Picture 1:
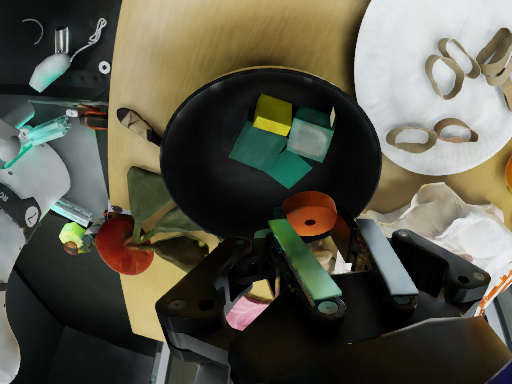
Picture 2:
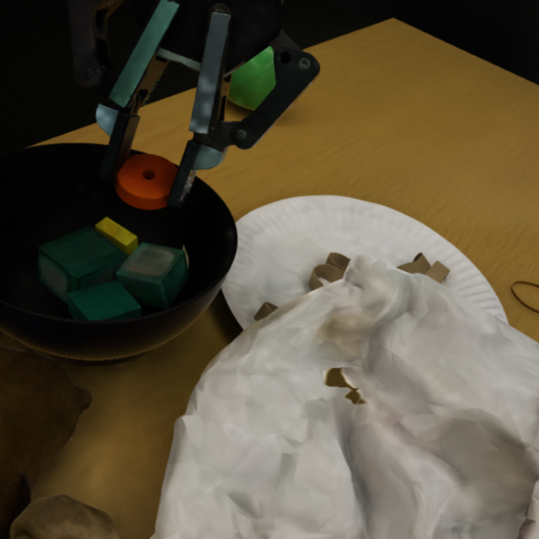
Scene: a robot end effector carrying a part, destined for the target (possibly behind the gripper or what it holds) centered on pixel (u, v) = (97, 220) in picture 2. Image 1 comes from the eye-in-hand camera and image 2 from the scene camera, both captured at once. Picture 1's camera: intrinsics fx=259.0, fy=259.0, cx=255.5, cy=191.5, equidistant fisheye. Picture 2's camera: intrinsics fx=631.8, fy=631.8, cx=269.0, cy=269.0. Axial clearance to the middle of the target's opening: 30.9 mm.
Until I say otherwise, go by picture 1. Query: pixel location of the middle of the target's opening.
(269, 182)
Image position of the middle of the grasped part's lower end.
(308, 207)
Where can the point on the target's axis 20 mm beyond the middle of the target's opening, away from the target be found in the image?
(268, 200)
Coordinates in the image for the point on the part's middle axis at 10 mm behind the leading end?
(309, 221)
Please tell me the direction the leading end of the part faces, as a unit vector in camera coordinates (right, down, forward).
[0.03, -0.79, 0.62]
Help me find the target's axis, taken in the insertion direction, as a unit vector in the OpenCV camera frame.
[0.06, -0.67, 0.74]
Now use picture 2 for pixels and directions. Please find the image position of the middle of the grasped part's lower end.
(146, 187)
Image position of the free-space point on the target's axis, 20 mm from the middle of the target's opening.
(99, 193)
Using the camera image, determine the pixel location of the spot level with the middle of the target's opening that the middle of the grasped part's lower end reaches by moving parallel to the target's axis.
(140, 229)
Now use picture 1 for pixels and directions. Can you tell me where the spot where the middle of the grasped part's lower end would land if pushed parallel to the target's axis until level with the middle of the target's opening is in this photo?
(304, 177)
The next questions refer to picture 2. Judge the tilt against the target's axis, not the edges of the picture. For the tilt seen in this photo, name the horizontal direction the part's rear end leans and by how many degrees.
Left, 2°
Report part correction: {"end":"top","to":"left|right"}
{"end":"top","to":"right"}
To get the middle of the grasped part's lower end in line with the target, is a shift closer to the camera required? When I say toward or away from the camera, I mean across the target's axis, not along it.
No
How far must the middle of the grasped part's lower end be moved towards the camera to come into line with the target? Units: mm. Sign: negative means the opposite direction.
-3.9
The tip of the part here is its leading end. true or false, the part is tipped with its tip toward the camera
false
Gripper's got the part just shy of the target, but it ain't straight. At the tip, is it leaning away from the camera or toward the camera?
Away
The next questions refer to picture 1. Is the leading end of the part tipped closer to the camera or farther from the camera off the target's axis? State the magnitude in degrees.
Closer, 9°
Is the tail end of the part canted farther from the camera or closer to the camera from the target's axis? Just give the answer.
Farther
